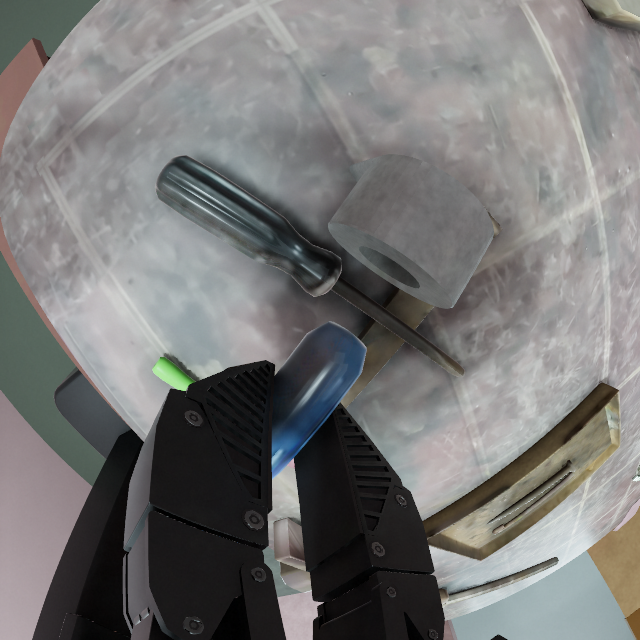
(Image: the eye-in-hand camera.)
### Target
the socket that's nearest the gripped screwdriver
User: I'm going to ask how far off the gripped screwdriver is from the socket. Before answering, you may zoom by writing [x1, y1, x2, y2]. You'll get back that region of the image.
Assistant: [210, 210, 520, 520]
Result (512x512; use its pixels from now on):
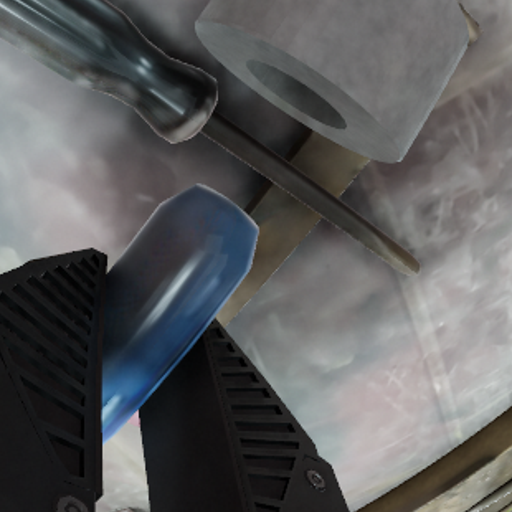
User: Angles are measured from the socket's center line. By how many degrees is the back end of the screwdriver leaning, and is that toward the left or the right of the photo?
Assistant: 3°, toward the left.
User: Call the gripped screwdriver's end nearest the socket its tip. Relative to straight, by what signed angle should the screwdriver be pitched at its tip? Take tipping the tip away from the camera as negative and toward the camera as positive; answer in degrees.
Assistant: -9°
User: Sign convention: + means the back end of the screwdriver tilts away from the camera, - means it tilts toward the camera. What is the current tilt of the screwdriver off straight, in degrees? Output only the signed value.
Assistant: +9
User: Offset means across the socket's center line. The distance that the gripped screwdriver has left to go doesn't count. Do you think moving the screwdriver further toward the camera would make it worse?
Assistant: Yes
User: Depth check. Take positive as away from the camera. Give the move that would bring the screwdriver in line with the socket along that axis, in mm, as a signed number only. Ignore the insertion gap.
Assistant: +2.8
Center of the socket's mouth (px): (295, 95)
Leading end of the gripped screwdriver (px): (232, 201)
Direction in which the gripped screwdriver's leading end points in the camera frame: [0.58, -0.79, -0.20]
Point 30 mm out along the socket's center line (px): (217, 213)
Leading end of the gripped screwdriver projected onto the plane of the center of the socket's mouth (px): (301, 96)
